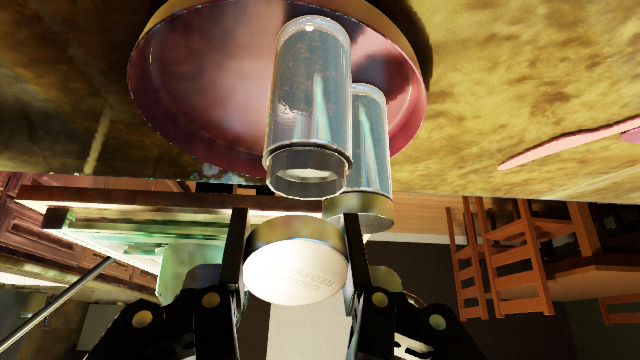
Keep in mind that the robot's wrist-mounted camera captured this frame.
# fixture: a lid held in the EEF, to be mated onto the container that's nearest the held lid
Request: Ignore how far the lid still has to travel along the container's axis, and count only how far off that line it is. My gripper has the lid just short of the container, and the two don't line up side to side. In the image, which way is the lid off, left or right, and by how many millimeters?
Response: Left, 3 mm
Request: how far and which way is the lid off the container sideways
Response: 3 mm left
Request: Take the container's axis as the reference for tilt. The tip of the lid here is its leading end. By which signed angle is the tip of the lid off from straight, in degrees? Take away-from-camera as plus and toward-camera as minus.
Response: +28°
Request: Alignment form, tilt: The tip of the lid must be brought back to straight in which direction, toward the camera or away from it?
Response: The tip must be brought back 28° toward the camera.
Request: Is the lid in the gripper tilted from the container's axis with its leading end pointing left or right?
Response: Left
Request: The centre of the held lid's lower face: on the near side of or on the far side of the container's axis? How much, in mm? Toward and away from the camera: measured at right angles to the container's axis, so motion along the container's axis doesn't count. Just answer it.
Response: 2 mm to the near side
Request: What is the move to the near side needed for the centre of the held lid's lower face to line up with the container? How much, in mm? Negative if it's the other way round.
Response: -2
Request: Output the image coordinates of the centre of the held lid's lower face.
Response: [295, 251]
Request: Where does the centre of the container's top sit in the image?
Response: [306, 185]
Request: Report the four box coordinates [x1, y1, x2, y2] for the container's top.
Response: [266, 167, 346, 199]
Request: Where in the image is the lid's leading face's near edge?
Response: [296, 213]
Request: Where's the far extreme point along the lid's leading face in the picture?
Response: [295, 282]
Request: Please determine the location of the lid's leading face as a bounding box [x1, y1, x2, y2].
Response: [244, 213, 346, 281]
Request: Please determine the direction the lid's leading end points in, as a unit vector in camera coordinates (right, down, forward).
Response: [-0.06, -0.61, 0.79]
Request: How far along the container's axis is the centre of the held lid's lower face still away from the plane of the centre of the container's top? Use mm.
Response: 31 mm
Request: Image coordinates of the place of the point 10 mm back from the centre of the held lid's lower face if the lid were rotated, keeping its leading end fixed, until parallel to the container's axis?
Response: [294, 275]
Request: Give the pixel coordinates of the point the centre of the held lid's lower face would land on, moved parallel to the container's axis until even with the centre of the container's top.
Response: [300, 183]
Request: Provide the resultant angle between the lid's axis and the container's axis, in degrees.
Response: 28
